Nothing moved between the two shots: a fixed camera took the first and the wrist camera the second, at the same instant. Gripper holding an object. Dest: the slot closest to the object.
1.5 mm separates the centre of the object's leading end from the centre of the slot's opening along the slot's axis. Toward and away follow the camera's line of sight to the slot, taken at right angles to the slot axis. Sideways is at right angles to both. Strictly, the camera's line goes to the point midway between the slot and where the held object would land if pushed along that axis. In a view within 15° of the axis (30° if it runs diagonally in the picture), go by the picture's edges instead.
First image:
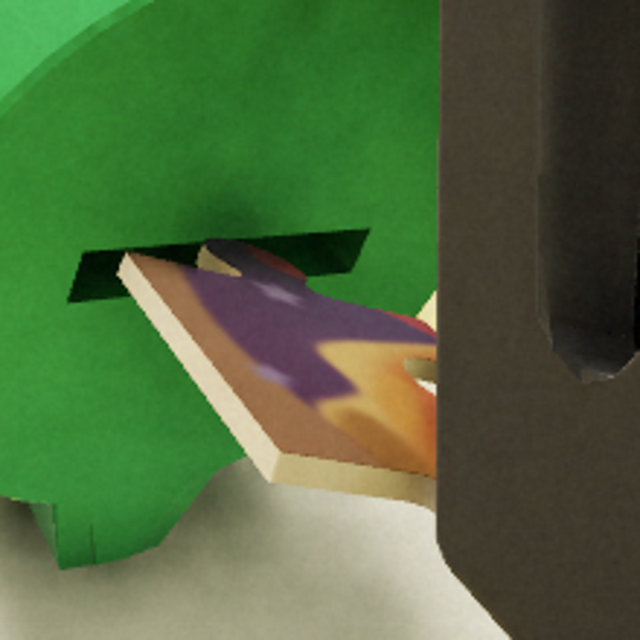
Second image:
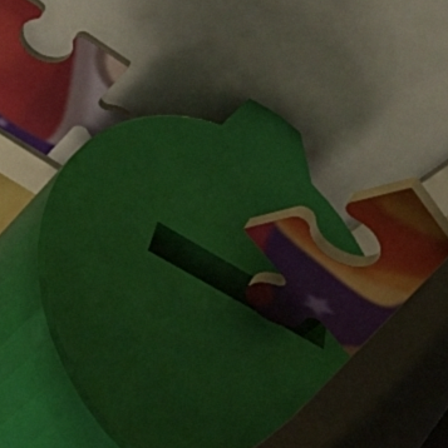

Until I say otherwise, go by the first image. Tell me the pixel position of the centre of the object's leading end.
(230, 250)
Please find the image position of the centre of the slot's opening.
(230, 263)
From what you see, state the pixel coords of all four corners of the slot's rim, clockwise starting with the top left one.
(82, 251), (371, 227), (351, 272), (66, 303)
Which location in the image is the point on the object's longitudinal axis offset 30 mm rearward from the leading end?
(397, 415)
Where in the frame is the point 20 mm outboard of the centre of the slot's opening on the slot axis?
(349, 414)
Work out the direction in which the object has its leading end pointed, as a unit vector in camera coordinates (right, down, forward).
[-0.33, -0.27, 0.90]
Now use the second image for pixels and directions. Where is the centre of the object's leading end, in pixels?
(255, 303)
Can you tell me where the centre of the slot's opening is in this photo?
(242, 287)
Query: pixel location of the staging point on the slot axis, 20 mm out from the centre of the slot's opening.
(325, 221)
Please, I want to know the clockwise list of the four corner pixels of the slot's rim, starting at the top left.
(157, 221), (326, 319), (324, 349), (147, 250)
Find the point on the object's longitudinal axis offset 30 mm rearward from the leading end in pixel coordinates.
(413, 277)
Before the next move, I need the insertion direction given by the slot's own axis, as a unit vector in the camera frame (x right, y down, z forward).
[-0.66, 0.60, 0.46]
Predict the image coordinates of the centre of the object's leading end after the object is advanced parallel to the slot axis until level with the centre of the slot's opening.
(249, 307)
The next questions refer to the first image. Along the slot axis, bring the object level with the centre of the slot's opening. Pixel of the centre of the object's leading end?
(223, 240)
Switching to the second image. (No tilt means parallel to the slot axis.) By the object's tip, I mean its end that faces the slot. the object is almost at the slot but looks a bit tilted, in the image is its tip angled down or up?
its tip is angled up.
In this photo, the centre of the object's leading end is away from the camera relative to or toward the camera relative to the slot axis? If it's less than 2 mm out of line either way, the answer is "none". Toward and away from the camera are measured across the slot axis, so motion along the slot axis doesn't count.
none
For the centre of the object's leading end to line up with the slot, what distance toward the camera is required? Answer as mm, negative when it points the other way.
-1.4
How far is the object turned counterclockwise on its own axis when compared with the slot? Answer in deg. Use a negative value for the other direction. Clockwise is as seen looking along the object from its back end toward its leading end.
-10.6
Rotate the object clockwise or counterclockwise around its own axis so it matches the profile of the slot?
Counterclockwise
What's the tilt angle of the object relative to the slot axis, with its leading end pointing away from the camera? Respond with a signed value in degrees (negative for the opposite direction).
+7.4
